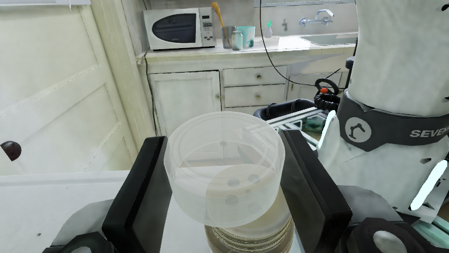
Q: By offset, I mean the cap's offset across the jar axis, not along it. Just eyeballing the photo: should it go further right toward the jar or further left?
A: It should go further right.
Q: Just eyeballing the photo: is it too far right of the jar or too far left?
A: It's too far left.
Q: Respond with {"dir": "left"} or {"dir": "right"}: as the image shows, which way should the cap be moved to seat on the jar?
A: {"dir": "right"}
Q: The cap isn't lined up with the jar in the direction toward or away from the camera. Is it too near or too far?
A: Too near
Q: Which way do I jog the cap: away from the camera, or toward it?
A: away
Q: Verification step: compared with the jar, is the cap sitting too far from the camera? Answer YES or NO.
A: NO
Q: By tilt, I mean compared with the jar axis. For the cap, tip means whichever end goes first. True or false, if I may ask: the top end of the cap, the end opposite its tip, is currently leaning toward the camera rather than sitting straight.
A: True
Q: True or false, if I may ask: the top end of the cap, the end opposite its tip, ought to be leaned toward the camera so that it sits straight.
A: False
